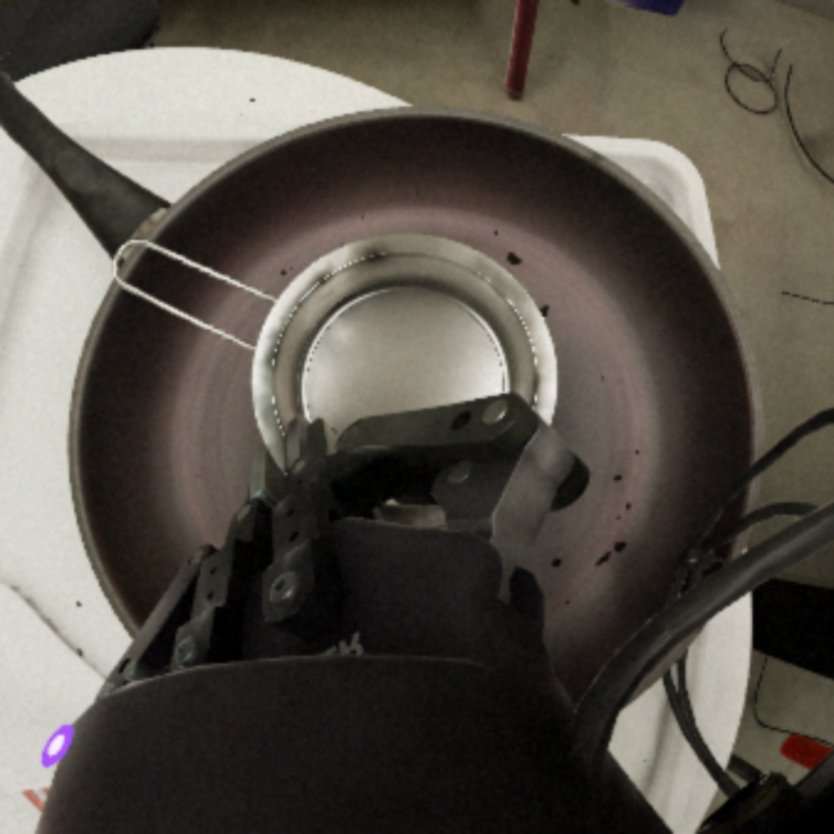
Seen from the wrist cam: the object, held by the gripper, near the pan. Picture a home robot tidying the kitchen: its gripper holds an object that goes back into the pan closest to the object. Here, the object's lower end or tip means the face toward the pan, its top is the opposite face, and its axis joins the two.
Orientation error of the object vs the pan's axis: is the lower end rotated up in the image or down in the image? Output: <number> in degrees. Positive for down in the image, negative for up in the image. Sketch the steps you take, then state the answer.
Lower end at (404, 385)
20 mm back along its center line: (404, 378)
If it were straight, that would be at (402, 375)
The difference has a component of 2.6 px down in the image
At about 2.91 px/mm, that's 2.6 / 2.91 = 0.9 mm
Its top leans asin(0.9 / 20) = 3° that way, so its lower end points up in the image
So: -3

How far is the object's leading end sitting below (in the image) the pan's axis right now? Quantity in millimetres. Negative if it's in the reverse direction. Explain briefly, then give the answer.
Lower end at (404, 385), pan at (411, 426)
Gap along the axis ≈ 11.0 mm
Pushed straight in, it lands at (406, 389)
Its miss has a component of 36.4 px up in the image
Scale that way ≈ 2.51 px/mm
Offset = 36.4 / 2.51 = 14.5 mm
So: -14.5
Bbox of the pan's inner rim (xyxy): [79, 115, 754, 768]
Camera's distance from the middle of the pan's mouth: 20.3 cm
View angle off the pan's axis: 5 deg
